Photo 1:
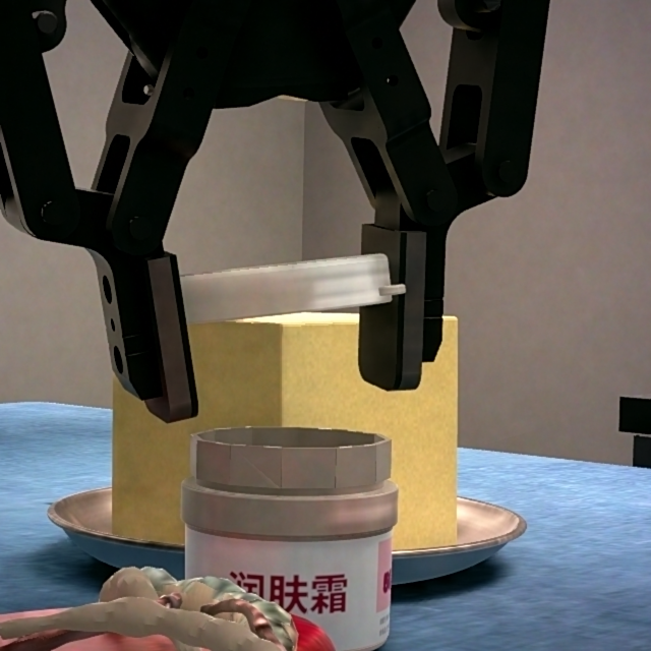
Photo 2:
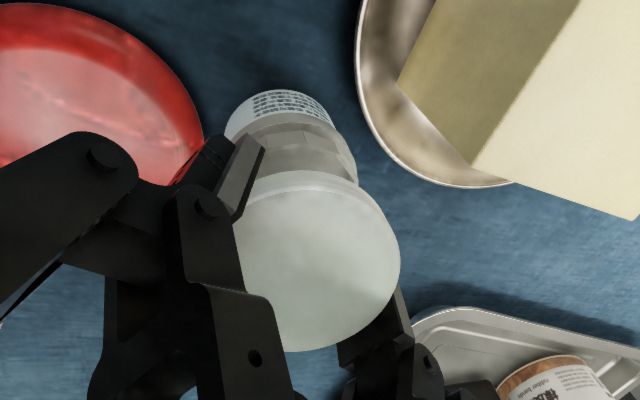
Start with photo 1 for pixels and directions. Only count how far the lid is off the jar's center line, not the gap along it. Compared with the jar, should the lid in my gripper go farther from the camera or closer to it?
It should go farther from the camera.
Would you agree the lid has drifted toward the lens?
Yes
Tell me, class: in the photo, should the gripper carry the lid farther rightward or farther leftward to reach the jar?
It should carry it farther rightward.
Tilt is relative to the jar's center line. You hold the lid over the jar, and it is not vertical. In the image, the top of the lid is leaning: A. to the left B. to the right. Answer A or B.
A
